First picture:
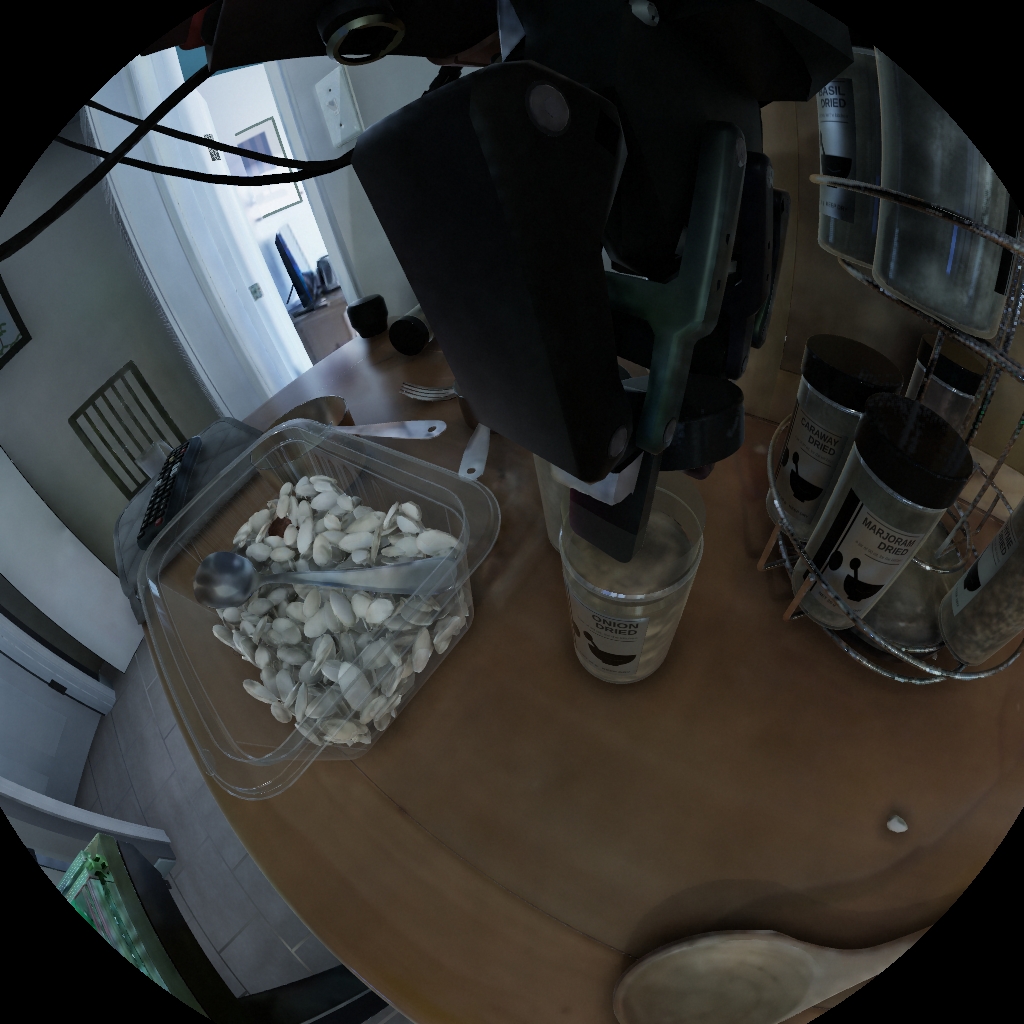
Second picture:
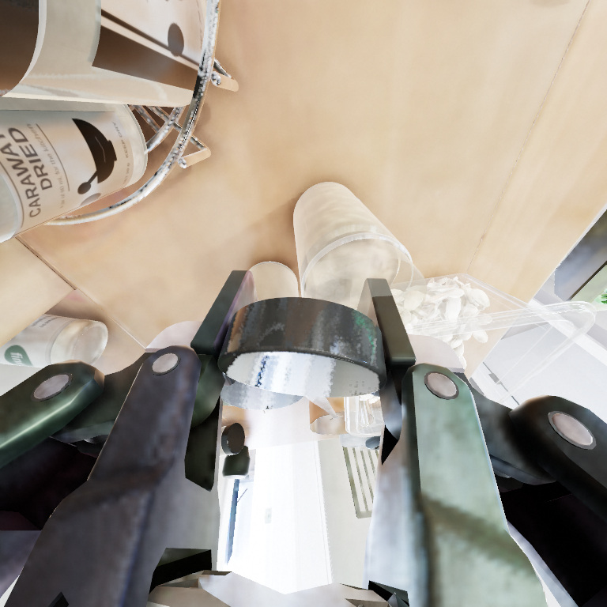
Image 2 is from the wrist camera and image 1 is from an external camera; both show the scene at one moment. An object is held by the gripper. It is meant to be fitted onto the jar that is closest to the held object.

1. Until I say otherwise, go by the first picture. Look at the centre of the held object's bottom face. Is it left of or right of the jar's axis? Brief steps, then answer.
Leading end at (666, 435), jar at (633, 506)
Gap along the axis ≈ 8.8 mm
Pushed straight on, it lands at (664, 458)
Its miss has a component of 26.9 px right
Scale that way ≈ 3.53 px/mm
Offset = 26.9 / 3.53 = 7.6 mm
=> right
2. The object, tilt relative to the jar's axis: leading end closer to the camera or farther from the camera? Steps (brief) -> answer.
If it were straight, the object would be seen about 52° from end-on
It's seen about 67° from end-on
Its back end leans 67 - 52 = 15° farther from the camera, so its leading end points closer to the camera
=> closer
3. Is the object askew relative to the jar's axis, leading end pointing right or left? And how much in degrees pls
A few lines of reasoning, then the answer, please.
Leading end at (666, 435)
10 mm back along its center line: (663, 401)
If it were straight, that would be at (668, 405)
The difference has a component of 5.3 px left
At about 3.66 px/mm, that's 5.3 / 3.66 = 1.4 mm
Its back end leans asin(1.4 / 10) = 8° that way, so its leading end points right
=> right, 8°
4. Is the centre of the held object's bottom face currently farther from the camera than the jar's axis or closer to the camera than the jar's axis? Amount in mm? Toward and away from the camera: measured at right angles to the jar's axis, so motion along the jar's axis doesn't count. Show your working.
The first picture: leading end at (666, 435), jar at (633, 506)
The second picture: leading end at (304, 339), jar at (366, 310)
Let g be the gap along the axis, d the offset away from the first picture's camera, and s the offset to the right in the first picture
s ≈ 7.6 mm
In the first picture it looks 20.5 mm out along the axis: 0.67 g + 0.74 d - 0.04 s = 20.5
In the second picture it looks -20.1 mm across the axis (right is positive): -1.0 d = -20.1
Solving: g = 8.9 mm, d = 20.1 mm
=> farther, 20.1 mm
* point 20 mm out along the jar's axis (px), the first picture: (636, 447)
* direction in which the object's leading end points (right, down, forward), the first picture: [0.23, 0.84, 0.49]
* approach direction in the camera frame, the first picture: [0.18, 0.66, 0.73]
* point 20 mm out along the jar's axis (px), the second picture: (388, 362)
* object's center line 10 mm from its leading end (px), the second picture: (301, 372)
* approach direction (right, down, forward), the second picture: [-0.07, -0.66, 0.74]
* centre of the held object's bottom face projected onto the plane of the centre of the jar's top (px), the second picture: (302, 318)
